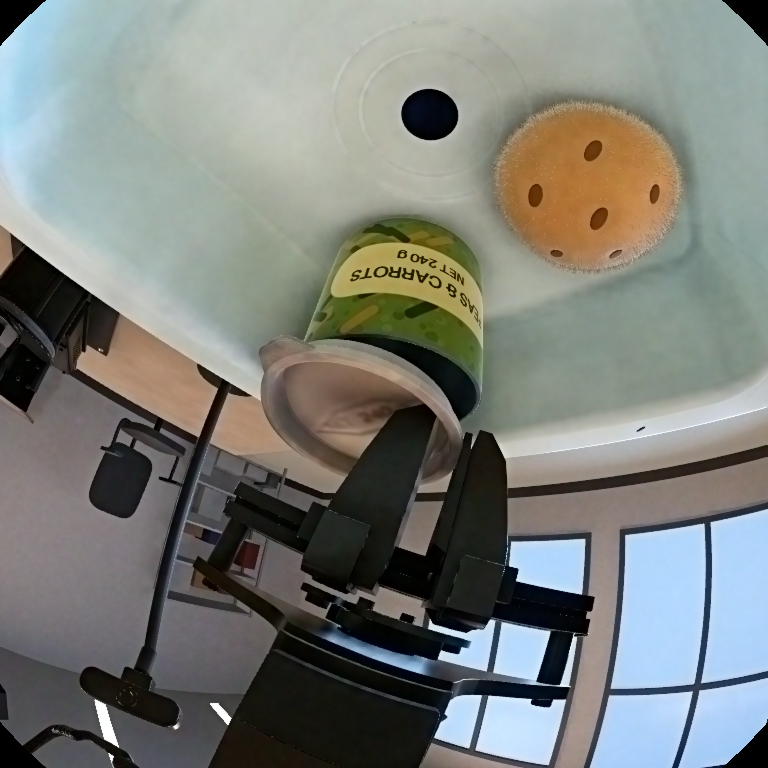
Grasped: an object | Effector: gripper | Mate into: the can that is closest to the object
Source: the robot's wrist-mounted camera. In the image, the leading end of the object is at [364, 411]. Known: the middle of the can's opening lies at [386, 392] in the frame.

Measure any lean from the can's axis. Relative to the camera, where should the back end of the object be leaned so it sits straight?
Away from the camera

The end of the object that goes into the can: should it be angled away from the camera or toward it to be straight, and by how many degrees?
Toward the camera, 11°

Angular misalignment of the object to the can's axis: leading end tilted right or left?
Right

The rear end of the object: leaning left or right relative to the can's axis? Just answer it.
Left

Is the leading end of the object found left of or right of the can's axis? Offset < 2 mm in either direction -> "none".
Left

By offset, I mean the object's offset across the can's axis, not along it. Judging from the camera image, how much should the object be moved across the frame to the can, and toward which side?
6 mm toward the right

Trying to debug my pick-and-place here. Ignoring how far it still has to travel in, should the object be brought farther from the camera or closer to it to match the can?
Farther
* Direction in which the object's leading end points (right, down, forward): [0.26, -0.71, 0.65]
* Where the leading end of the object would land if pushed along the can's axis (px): [369, 385]
